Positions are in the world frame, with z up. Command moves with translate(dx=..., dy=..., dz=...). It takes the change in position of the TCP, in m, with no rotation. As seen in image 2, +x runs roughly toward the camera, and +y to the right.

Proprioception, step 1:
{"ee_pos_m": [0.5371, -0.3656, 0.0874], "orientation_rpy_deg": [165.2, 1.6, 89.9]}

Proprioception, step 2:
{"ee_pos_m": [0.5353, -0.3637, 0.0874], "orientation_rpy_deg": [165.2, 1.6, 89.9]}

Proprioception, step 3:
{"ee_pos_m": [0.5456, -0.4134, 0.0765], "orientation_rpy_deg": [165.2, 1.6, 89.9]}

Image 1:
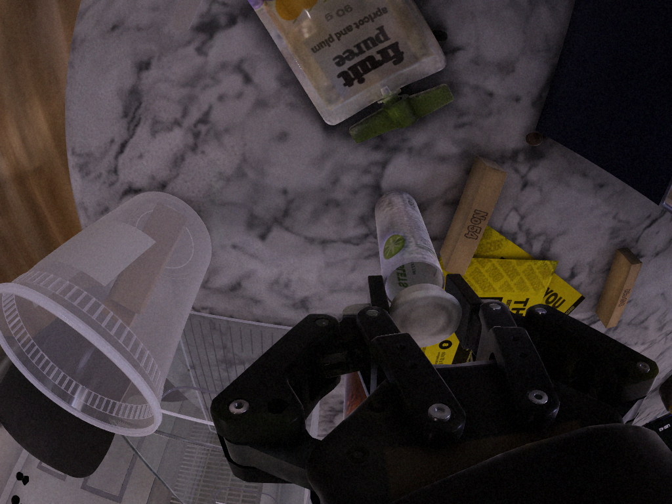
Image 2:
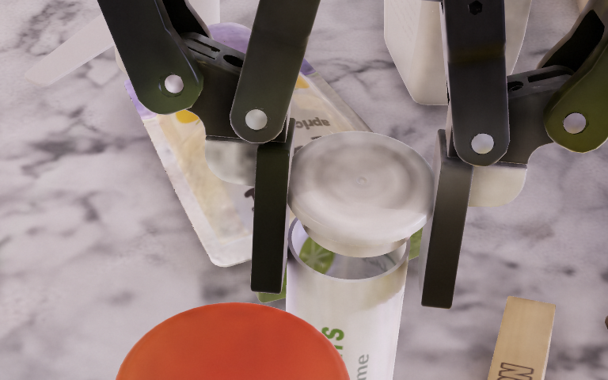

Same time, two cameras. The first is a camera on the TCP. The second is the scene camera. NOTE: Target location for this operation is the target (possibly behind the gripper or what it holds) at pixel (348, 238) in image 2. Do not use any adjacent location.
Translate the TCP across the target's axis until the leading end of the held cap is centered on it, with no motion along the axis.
translate(dx=-0.0030, dy=-0.0015, dz=0.0000)
